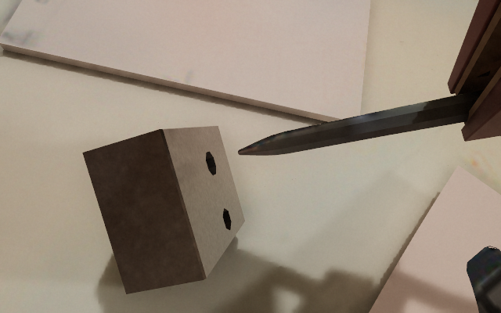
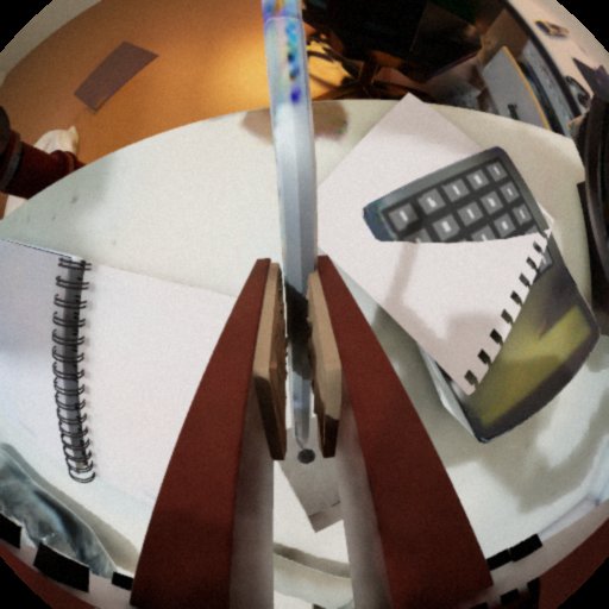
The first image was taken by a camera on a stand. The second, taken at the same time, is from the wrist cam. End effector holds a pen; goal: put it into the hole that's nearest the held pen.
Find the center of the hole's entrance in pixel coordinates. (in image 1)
(211, 163)

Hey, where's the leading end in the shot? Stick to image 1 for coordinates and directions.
(238, 152)

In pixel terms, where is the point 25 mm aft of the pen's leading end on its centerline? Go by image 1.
(308, 137)

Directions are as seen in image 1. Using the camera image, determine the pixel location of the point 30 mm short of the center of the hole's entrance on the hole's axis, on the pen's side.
(291, 141)

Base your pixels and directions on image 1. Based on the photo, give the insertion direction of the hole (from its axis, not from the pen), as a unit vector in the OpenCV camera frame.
[-0.94, 0.25, 0.21]

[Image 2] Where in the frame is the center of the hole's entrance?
(306, 456)

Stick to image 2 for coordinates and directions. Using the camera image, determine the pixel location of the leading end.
(303, 448)

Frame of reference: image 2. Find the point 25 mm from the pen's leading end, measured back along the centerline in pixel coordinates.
(301, 420)

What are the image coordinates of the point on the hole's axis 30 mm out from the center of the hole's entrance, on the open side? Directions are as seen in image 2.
(296, 418)

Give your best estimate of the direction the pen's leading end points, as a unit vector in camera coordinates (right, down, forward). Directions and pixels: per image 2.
[0.03, 0.83, 0.56]

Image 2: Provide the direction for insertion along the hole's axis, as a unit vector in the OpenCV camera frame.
[0.14, 0.89, 0.43]

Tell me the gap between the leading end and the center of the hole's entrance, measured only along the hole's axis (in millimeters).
11.4

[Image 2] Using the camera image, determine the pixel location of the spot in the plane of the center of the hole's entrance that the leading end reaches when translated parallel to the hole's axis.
(306, 460)

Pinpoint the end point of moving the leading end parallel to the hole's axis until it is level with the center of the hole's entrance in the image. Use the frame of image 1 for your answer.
(208, 161)

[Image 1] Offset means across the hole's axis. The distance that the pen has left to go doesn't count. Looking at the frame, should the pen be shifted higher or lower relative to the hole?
Lower

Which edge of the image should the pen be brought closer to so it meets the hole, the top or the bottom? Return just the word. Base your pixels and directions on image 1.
bottom

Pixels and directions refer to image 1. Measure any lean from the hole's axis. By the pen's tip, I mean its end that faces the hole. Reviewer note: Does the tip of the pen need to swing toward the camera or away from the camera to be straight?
The tip needs to swing 10° toward the camera.

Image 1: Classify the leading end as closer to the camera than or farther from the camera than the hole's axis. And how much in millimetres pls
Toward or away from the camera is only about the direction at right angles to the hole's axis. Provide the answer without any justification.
2.6 mm closer

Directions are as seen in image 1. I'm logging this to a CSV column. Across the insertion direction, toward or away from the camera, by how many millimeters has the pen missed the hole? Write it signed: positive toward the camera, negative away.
2.6

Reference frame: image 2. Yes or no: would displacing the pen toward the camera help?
No

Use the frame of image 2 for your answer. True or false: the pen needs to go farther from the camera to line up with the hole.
True
